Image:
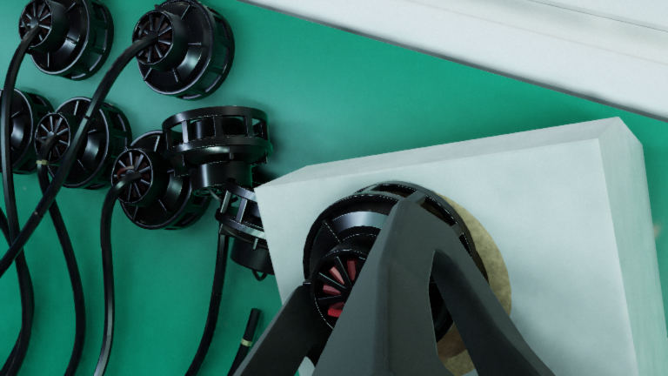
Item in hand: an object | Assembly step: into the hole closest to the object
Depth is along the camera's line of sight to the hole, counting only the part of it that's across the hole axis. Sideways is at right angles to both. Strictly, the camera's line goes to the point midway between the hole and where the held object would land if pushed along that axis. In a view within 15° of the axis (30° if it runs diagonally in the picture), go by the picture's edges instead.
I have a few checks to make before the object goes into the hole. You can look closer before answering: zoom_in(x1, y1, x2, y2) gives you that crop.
zoom_in(210, 36, 550, 376)
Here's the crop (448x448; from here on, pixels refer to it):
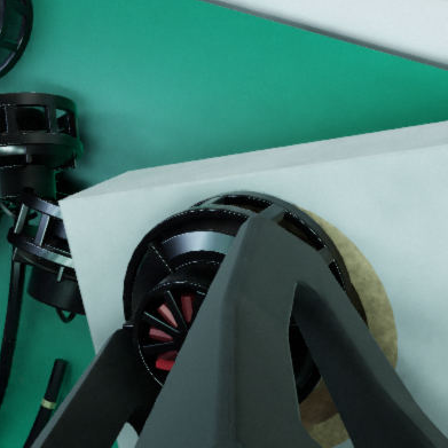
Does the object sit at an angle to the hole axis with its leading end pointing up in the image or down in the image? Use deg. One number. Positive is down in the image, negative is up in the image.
-1
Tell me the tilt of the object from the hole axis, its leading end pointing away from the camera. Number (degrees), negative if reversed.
0
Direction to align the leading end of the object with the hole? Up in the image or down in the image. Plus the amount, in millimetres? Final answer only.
down, 6 mm
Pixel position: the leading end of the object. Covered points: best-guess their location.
(252, 292)
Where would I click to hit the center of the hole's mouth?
(262, 328)
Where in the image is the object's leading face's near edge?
(324, 229)
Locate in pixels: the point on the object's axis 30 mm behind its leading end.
(178, 353)
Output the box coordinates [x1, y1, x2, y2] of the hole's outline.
[166, 223, 369, 430]
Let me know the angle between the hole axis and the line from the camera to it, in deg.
32°
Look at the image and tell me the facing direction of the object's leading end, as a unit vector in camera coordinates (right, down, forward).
[0.46, -0.24, 0.85]
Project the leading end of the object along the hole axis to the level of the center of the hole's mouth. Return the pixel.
(253, 290)
